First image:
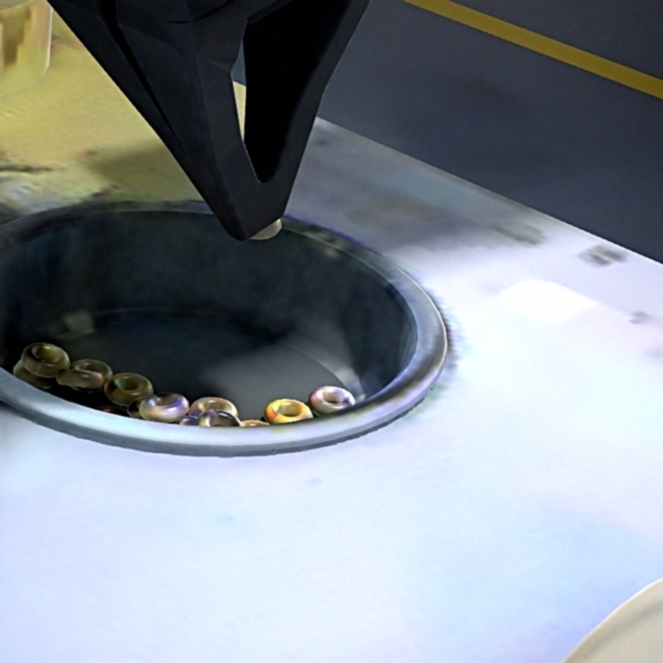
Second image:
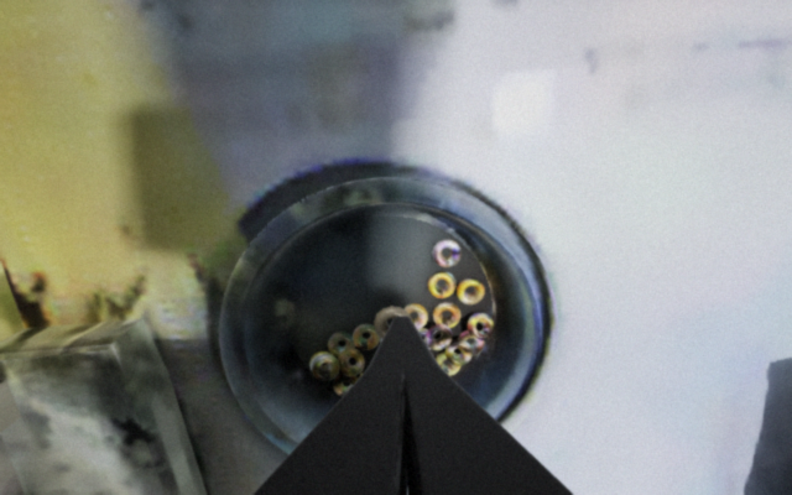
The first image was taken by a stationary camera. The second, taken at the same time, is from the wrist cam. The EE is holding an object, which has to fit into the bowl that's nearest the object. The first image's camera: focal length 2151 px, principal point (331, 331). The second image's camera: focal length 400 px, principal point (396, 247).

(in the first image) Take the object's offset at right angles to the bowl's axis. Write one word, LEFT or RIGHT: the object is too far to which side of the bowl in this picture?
RIGHT
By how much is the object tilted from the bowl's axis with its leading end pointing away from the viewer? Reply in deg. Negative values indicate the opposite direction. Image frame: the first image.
1.3
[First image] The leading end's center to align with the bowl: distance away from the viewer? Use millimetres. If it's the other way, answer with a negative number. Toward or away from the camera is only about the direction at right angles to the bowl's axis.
-13
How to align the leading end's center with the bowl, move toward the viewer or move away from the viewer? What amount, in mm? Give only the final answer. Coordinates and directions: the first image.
Toward, 13 mm
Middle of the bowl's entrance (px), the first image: (190, 308)
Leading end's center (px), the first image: (256, 230)
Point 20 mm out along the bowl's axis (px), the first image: (197, 228)
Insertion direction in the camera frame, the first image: [-0.11, 0.88, 0.46]
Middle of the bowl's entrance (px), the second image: (390, 349)
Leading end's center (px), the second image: (393, 321)
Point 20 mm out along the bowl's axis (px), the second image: (392, 384)
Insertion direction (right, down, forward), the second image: [-0.03, -0.28, 0.96]
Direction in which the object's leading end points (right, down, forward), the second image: [-0.02, -0.32, 0.95]
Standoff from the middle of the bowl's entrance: 15 mm
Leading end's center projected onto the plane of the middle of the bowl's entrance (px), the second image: (392, 300)
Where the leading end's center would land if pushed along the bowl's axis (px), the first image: (249, 288)
